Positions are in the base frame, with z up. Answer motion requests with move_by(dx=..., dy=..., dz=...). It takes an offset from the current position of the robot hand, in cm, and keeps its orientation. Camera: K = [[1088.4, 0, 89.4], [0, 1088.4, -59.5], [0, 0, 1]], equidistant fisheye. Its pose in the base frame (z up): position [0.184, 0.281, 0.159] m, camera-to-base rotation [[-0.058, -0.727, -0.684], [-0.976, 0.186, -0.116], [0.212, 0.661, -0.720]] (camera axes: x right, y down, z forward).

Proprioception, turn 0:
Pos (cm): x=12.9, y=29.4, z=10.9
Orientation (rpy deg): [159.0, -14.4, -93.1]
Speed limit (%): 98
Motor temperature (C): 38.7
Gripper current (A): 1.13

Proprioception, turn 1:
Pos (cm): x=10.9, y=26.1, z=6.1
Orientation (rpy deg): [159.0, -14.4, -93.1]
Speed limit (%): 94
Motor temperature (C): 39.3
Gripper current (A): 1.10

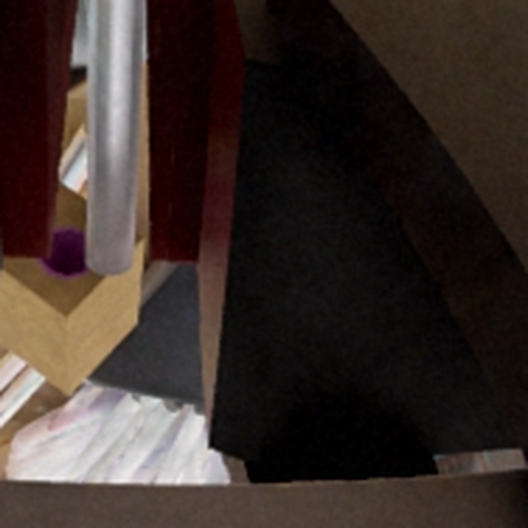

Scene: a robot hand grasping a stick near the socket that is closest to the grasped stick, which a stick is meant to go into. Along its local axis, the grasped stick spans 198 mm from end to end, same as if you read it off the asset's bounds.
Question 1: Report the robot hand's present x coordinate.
10.9
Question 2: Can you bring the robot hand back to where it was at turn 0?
move_by(dx=2.0, dy=3.3, dz=4.8)
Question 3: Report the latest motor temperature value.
39.3 C
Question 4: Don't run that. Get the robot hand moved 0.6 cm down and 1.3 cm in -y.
move_by(dx=0.0, dy=-1.3, dz=-0.6)
